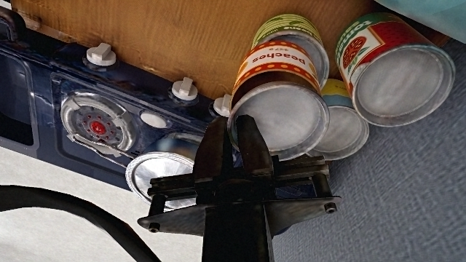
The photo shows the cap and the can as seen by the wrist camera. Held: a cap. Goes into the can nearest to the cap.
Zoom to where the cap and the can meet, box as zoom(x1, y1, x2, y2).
zoom(200, 30, 360, 190)
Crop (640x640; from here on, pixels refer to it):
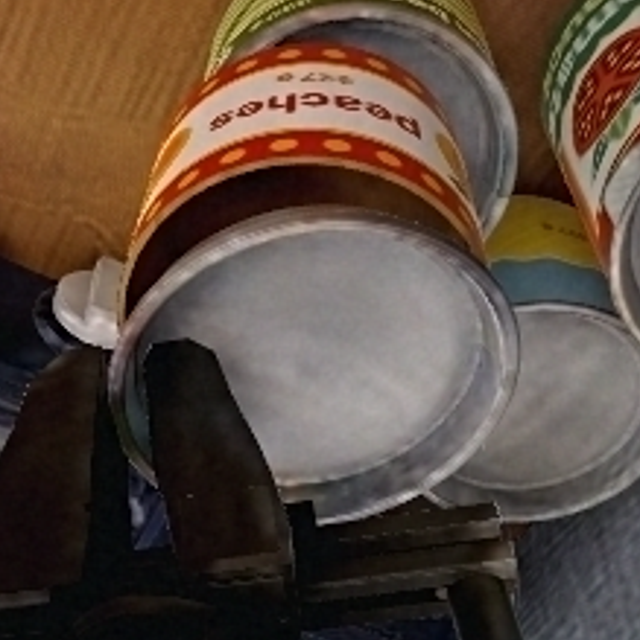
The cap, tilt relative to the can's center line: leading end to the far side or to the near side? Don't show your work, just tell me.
near side
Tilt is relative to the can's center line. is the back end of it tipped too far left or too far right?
right
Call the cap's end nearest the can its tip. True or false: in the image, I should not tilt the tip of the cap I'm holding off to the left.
True
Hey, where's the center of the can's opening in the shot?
(301, 327)
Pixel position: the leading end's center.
(304, 357)
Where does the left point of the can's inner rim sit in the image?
(123, 325)
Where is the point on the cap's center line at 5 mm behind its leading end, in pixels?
(308, 376)
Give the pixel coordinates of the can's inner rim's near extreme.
(304, 159)
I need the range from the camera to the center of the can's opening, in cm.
19.0 cm
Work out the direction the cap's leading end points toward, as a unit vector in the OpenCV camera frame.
[-0.04, -0.66, 0.75]
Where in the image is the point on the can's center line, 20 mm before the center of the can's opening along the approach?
(299, 395)
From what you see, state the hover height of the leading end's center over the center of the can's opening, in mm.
9.1 mm
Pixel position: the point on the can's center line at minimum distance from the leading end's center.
(300, 356)
